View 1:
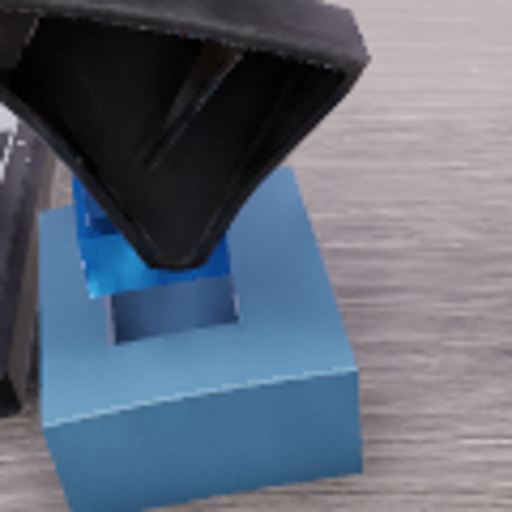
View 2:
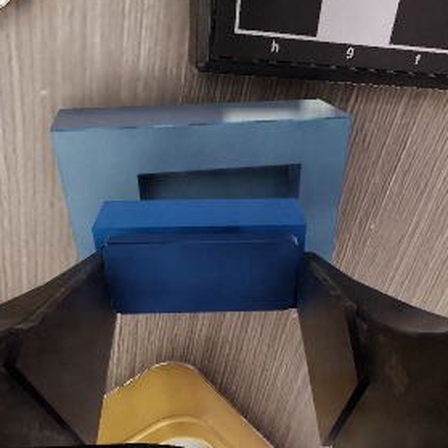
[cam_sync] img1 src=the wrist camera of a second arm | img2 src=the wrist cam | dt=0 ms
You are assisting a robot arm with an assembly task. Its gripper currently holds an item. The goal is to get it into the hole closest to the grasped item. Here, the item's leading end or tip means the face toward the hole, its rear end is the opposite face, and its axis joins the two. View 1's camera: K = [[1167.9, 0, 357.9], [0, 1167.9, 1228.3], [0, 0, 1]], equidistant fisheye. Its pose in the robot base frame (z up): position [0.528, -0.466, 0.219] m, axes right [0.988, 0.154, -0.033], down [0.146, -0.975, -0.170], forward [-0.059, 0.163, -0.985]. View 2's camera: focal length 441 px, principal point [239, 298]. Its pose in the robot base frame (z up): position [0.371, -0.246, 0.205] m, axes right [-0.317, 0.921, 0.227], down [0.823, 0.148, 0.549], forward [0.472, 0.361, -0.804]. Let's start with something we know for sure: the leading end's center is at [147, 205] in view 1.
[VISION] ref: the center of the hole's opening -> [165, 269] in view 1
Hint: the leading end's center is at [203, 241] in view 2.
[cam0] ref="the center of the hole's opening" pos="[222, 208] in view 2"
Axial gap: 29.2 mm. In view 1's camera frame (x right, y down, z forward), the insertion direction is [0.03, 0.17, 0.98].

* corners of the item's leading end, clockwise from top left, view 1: [74, 148], [200, 127], [231, 274], [90, 298]
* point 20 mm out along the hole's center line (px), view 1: [153, 211]
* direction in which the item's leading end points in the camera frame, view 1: [-0.04, 0.00, 1.00]
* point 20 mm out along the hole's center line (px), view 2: [233, 229]
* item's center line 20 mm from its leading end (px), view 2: [202, 272]
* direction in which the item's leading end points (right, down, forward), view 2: [-0.04, -0.59, 0.80]
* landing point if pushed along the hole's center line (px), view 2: [191, 209]
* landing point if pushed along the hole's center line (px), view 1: [165, 293]

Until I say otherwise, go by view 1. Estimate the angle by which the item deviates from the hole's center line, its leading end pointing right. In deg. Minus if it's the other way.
-2

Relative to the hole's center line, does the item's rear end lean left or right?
right

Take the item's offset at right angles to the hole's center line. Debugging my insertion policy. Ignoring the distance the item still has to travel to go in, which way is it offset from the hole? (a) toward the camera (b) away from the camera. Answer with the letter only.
a

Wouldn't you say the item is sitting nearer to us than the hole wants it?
Yes

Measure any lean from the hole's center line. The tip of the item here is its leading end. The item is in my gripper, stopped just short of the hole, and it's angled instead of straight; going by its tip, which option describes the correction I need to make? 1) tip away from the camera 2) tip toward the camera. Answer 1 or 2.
2

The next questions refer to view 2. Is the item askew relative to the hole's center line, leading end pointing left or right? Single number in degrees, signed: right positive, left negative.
11

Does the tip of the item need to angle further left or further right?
Further left
